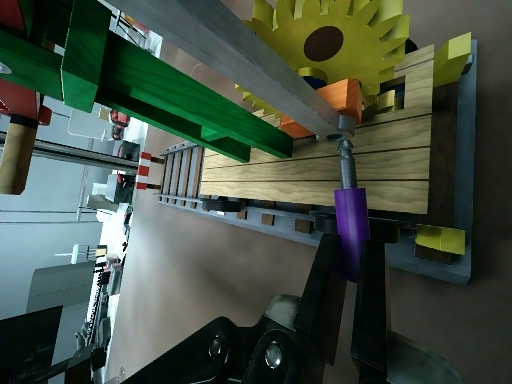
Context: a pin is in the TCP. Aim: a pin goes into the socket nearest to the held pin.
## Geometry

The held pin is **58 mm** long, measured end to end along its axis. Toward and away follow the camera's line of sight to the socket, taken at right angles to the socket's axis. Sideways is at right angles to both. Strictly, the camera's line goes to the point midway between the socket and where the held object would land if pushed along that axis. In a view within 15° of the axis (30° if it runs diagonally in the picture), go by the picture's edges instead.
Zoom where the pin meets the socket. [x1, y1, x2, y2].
[300, 110, 400, 210]
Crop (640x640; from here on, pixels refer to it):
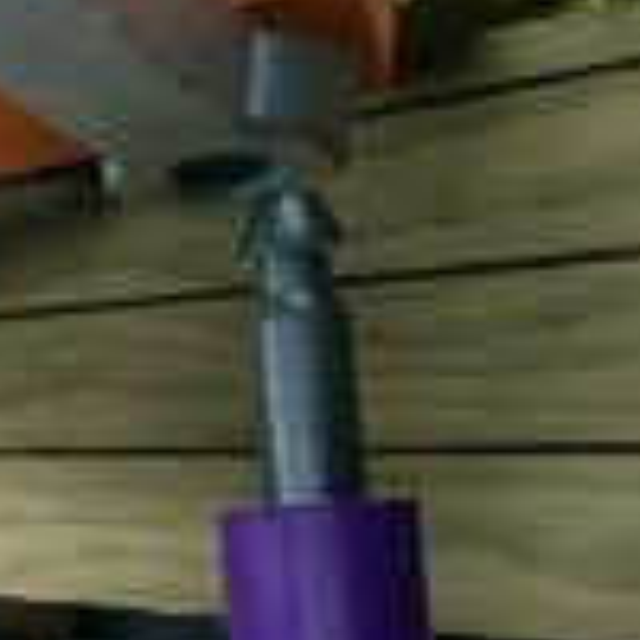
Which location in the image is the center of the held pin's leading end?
(285, 200)
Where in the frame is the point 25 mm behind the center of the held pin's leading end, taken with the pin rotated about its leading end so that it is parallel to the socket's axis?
(259, 583)
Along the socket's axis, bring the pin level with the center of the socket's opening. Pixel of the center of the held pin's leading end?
(288, 168)
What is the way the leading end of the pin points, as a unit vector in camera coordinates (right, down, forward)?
[-0.11, -0.99, -0.03]
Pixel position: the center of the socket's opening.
(220, 179)
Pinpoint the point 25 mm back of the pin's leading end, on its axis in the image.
(322, 581)
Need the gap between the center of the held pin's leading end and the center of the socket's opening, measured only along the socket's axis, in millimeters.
2.1 mm
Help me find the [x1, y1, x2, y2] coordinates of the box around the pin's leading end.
[241, 188, 332, 212]
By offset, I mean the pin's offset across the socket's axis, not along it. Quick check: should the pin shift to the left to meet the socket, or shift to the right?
It should shift to the left.
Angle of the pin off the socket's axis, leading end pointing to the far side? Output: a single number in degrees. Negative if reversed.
-10
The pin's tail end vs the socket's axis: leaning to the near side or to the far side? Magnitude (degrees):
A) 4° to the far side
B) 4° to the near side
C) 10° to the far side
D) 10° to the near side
C
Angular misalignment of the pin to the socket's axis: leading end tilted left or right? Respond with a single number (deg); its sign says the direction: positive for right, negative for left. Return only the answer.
-9
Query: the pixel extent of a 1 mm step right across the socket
16.4
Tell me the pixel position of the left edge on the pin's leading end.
(240, 209)
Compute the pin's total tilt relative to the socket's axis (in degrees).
13°
